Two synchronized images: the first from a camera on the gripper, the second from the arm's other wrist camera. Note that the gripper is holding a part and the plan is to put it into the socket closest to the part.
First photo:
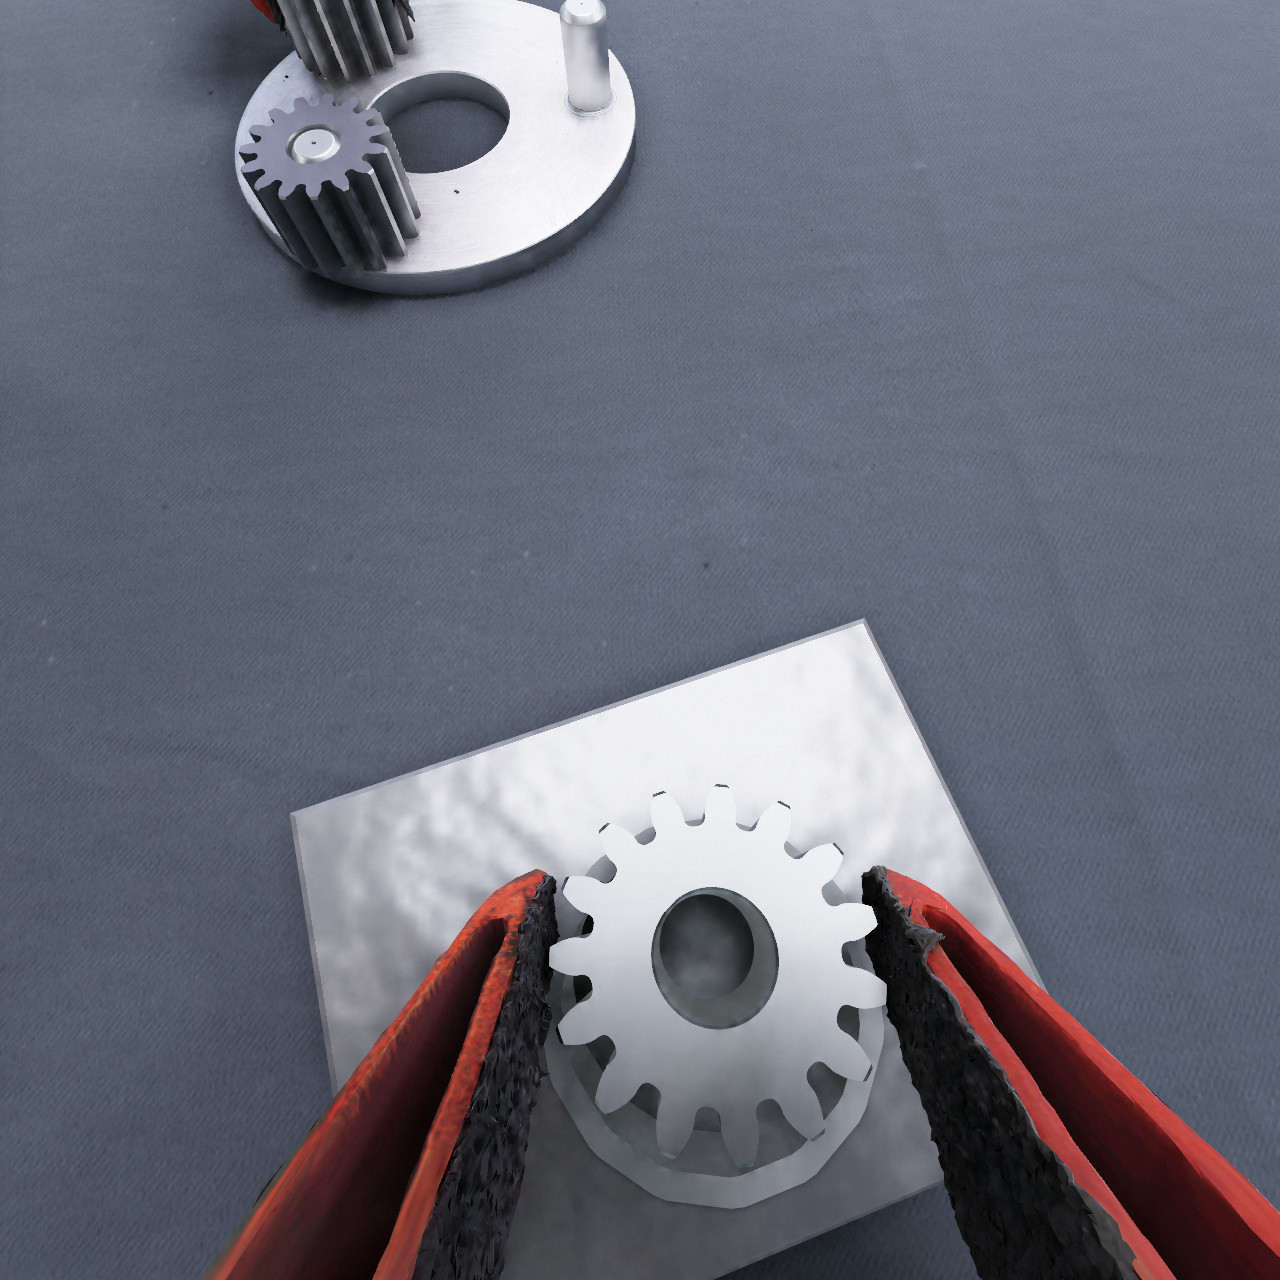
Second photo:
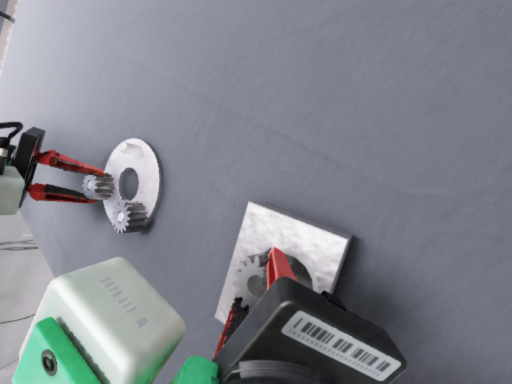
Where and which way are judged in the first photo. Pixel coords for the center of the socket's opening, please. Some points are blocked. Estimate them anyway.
x=709, y=996
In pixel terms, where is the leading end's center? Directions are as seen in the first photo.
x=706, y=944
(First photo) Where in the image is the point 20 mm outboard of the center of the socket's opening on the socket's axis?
x=721, y=1032
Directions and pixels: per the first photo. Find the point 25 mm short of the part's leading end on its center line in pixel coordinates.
x=714, y=955
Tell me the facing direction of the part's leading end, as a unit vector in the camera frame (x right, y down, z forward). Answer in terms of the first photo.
[0.06, 0.40, 0.91]
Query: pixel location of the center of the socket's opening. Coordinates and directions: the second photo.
x=282, y=283
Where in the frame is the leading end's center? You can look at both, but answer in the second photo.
x=273, y=277
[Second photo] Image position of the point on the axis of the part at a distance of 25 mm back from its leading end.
x=256, y=286
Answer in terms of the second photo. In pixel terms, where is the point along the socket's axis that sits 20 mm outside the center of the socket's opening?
x=272, y=292
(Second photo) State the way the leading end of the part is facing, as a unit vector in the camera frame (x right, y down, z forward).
[0.55, 0.08, 0.83]
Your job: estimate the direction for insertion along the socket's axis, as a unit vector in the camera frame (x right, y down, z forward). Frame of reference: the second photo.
[0.47, 0.05, 0.88]
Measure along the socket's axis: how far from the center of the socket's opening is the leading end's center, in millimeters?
3.0 mm
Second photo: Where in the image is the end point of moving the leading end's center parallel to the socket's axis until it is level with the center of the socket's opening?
x=275, y=276
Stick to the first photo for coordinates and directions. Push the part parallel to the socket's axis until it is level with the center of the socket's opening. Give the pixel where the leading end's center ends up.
x=705, y=942
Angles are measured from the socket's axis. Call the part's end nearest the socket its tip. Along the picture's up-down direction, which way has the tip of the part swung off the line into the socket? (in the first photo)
Downward
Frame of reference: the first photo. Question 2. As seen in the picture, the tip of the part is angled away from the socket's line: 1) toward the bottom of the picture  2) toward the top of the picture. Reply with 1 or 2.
1
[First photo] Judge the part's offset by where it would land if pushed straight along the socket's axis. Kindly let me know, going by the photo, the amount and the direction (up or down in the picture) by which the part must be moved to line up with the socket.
Down, 8.0 mm
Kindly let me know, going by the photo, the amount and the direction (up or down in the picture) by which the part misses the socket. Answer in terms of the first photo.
Up, 8.0 mm
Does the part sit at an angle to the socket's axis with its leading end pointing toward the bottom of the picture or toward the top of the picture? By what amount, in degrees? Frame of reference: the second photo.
down, 2°
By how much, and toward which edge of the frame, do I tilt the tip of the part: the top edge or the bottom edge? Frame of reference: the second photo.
2° toward the top edge
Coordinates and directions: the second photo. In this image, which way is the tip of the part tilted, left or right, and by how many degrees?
Right, 5 degrees
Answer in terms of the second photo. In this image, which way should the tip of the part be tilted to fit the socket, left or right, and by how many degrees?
Left, 5 degrees
